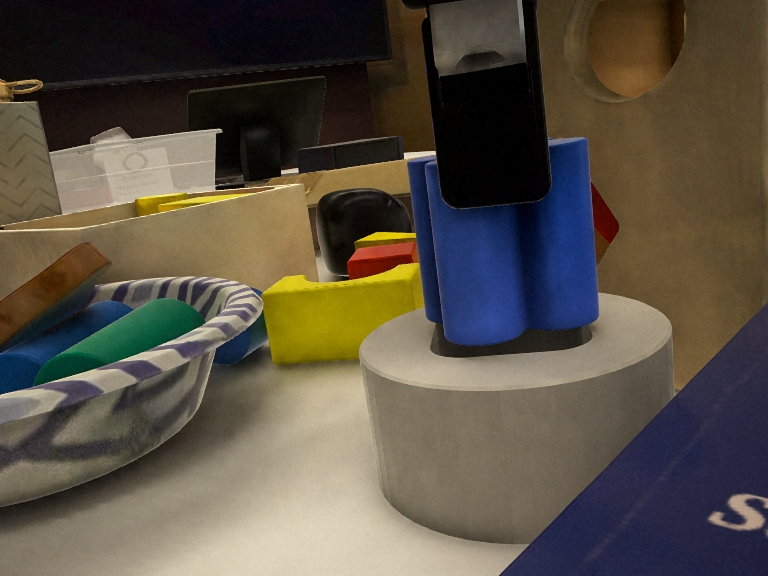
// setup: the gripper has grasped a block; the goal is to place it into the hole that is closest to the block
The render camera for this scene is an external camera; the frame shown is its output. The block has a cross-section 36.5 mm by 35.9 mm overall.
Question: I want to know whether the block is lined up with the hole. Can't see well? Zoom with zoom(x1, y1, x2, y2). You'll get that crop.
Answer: zoom(380, 120, 730, 470)
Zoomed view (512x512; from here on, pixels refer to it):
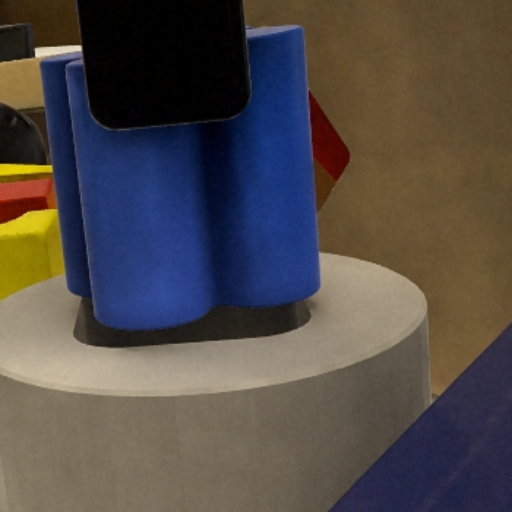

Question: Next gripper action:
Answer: Turn the block 19° clockwise, as seen from its rear end. Then slide it straight in.
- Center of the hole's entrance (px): [187, 305]
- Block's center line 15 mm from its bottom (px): [178, 199]
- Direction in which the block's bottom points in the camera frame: [0.14, 0.96, 0.24]
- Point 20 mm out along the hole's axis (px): [175, 188]
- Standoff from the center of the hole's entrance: 3.3 mm
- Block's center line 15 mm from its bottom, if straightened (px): [178, 198]
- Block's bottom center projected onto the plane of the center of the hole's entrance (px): [189, 305]
